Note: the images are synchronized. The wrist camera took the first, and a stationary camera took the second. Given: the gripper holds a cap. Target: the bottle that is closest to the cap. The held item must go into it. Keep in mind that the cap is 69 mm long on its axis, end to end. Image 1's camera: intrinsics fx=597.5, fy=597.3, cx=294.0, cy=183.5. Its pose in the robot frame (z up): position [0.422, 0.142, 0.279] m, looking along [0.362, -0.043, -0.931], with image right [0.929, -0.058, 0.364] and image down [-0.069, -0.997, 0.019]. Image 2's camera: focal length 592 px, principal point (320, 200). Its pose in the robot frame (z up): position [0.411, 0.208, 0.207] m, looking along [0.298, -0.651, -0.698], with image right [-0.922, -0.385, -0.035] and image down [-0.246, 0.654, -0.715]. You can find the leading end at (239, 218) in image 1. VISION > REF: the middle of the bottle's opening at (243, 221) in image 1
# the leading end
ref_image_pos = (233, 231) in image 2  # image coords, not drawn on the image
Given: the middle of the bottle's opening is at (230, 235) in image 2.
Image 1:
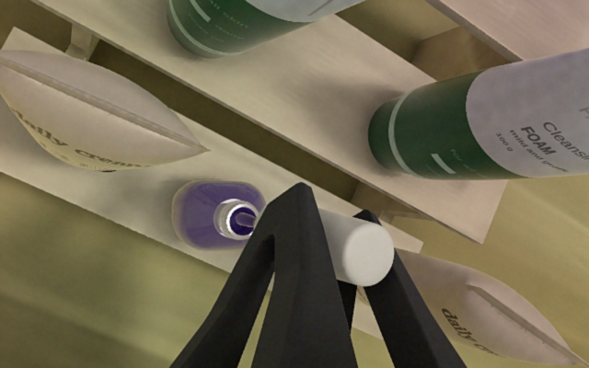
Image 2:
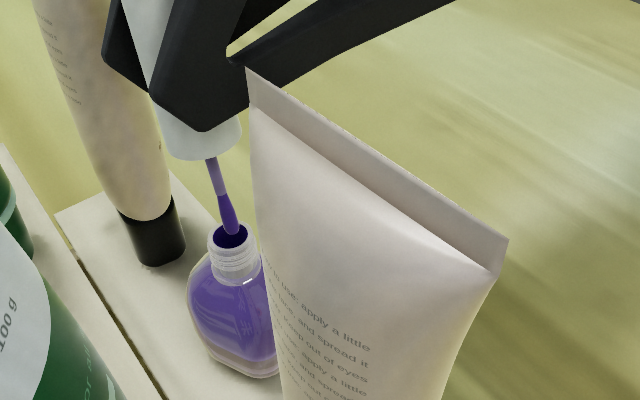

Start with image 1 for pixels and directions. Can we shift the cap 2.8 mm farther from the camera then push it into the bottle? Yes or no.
No. Tilt the cap's back end 8.8° closer to the camera, pivoting on its leading end. Then make that move, and slide it straight in.
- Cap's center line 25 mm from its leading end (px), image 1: (276, 228)
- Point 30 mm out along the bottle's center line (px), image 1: (274, 229)
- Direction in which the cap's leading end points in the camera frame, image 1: [-0.50, -0.07, 0.87]
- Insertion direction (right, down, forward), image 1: [-0.36, -0.02, 0.93]
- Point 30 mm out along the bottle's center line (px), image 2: (211, 146)
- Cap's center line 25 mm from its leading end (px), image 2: (207, 149)
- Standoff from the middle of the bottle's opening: 4.0 mm
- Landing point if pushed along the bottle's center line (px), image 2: (235, 241)
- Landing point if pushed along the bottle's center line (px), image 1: (236, 217)
